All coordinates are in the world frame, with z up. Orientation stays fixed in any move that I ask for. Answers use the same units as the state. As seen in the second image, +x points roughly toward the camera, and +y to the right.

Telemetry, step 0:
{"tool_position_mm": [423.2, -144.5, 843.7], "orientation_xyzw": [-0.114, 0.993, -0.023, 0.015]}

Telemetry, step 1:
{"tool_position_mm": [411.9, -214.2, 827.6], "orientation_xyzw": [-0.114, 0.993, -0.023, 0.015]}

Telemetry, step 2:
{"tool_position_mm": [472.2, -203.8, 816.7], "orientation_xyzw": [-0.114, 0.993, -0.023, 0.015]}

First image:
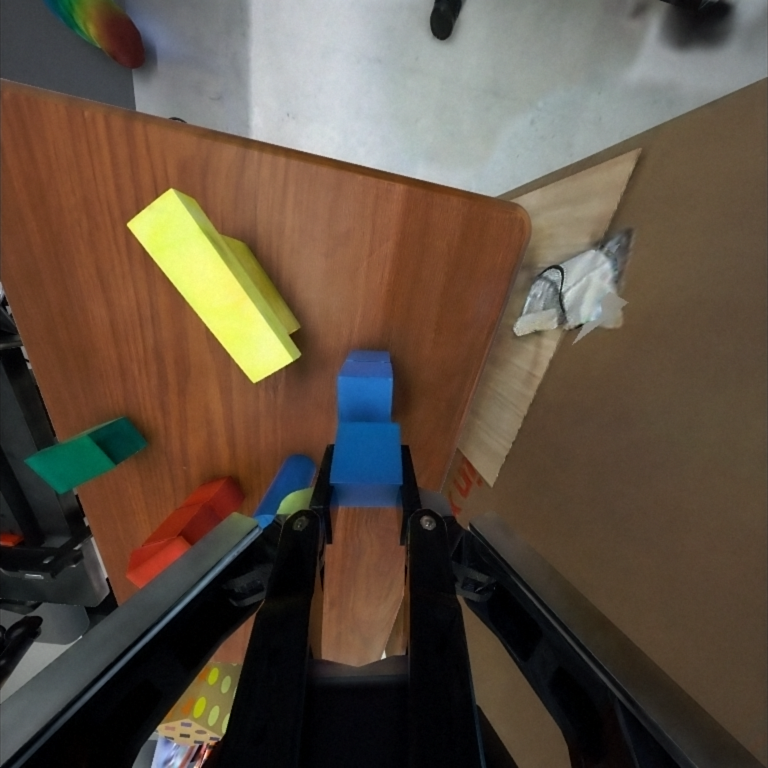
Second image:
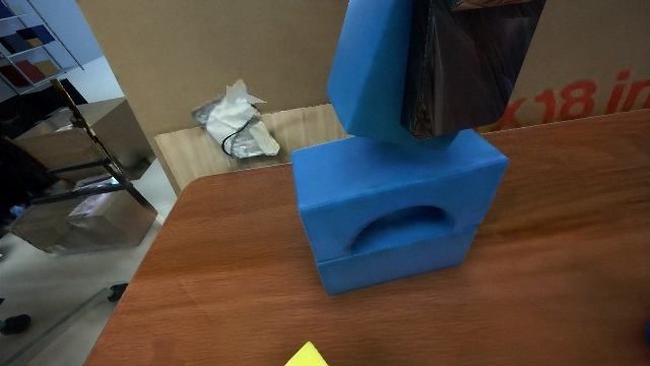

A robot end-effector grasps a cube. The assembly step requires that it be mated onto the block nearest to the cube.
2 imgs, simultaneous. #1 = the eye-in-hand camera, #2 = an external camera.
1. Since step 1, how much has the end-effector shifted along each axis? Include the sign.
[60.3, 10.4, -10.9]

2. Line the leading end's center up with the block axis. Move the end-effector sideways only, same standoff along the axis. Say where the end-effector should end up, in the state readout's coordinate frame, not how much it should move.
[475.1, -202.5, 816.7]

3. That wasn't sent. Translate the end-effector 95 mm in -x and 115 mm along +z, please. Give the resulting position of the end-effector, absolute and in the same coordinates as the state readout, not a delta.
[377.2, -203.8, 931.7]
